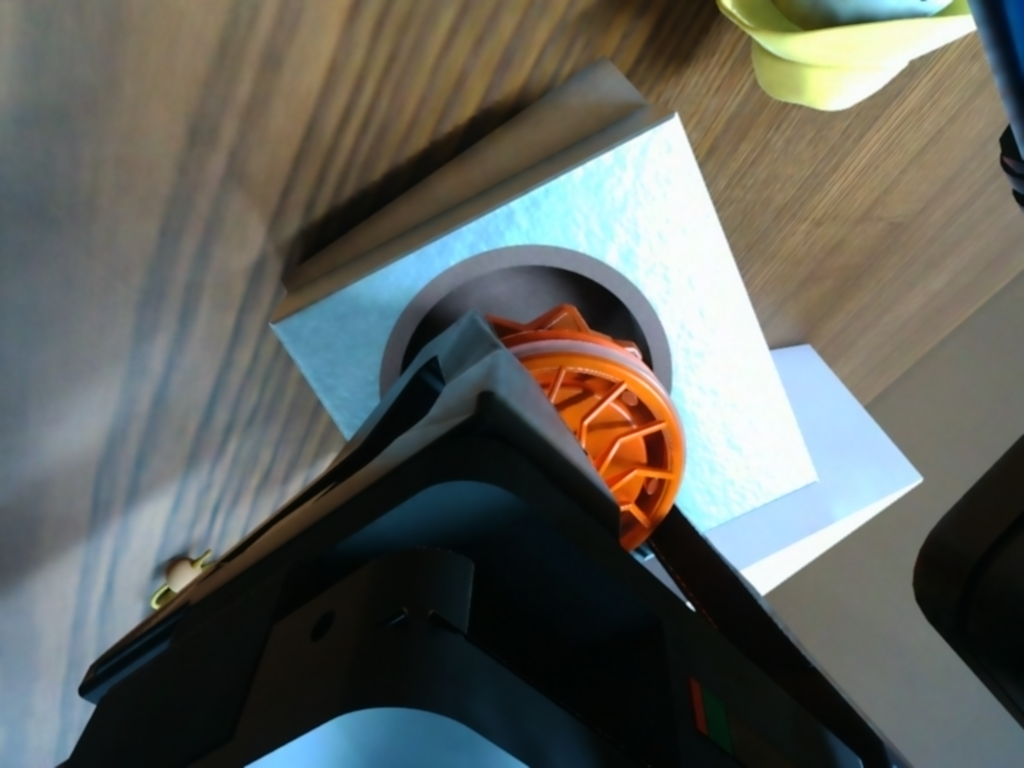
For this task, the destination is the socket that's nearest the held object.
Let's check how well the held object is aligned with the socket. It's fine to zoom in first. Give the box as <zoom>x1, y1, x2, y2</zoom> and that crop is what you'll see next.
<zoom>320, 230, 840, 750</zoom>
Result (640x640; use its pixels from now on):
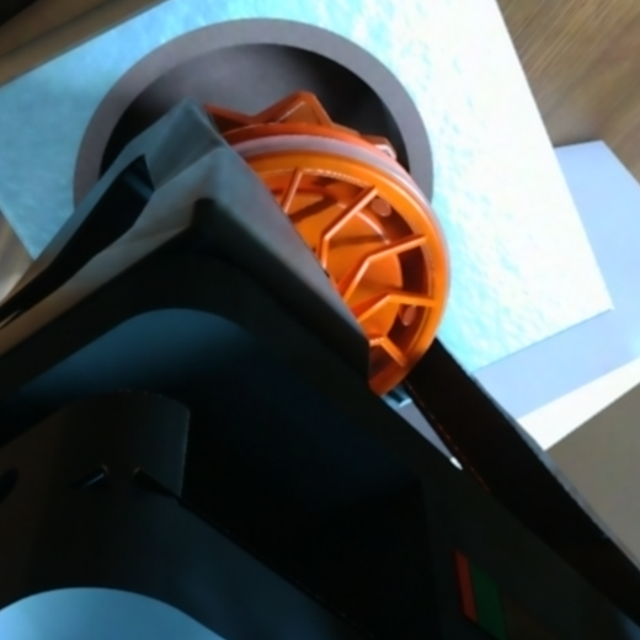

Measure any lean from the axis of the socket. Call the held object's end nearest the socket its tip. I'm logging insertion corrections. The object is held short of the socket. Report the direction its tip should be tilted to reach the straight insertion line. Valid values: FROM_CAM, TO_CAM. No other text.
FROM_CAM

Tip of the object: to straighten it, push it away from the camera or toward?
Away

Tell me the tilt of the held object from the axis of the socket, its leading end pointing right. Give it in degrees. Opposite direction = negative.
-1.0

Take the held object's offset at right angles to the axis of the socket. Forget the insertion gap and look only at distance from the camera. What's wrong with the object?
Too far from the camera.
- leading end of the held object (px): (264, 227)
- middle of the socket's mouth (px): (255, 196)
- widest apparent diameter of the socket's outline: 314 px
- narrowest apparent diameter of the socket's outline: 286 px
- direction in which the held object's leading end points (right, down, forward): [-0.12, -0.45, 0.88]
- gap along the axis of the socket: 7.2 mm
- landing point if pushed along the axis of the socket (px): (260, 210)
